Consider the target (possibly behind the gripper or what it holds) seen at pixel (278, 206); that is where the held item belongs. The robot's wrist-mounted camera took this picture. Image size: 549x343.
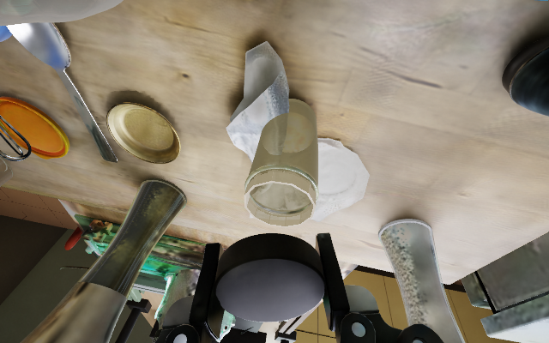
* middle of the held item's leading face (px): (270,268)
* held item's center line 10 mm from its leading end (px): (270,287)
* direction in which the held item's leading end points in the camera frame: [-0.03, -0.52, 0.85]
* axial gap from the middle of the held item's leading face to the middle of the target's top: 0.0393 m
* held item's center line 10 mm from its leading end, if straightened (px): (266,289)
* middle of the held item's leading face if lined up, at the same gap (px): (269,268)
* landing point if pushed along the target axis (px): (279,206)
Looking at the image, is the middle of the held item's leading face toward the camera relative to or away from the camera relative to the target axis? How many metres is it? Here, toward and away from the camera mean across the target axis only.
toward, 0.0004 m
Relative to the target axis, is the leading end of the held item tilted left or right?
left
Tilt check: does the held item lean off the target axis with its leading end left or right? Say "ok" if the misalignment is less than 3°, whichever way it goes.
left
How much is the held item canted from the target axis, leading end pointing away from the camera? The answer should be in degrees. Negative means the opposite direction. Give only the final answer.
13
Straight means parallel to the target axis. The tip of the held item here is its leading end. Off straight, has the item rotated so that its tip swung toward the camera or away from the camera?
Away from the camera
